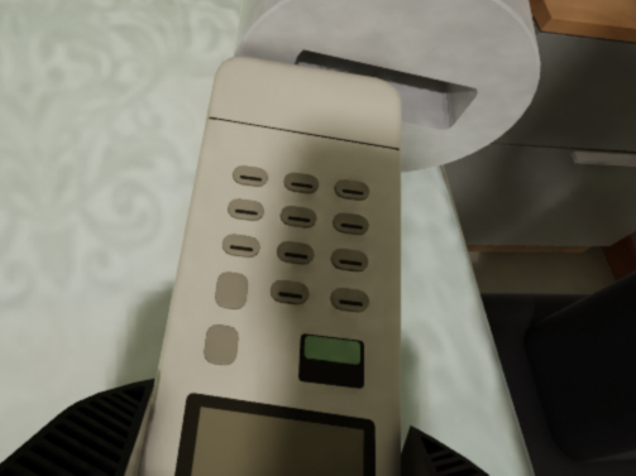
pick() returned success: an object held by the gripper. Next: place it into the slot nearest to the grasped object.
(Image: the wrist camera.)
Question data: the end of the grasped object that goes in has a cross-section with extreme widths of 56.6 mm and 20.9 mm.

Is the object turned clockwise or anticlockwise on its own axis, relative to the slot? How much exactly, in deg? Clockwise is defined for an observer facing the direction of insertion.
6° anticlockwise
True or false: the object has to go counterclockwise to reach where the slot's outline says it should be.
False.
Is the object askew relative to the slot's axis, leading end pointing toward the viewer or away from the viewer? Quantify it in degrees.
1° toward
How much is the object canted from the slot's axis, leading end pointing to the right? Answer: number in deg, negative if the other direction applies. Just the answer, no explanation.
+1
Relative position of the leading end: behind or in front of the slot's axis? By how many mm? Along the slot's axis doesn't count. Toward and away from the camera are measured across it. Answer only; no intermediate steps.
6 mm in front
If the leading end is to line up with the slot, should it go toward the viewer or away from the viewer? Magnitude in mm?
6 mm away
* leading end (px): (305, 84)
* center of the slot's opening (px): (378, 92)
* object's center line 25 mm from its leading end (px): (299, 149)
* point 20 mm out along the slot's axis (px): (379, 143)
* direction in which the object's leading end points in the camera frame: [0.11, -0.84, 0.53]
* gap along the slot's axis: 2 mm
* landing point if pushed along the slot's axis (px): (305, 80)
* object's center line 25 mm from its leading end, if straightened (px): (301, 148)
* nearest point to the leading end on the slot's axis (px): (378, 96)
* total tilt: 1°
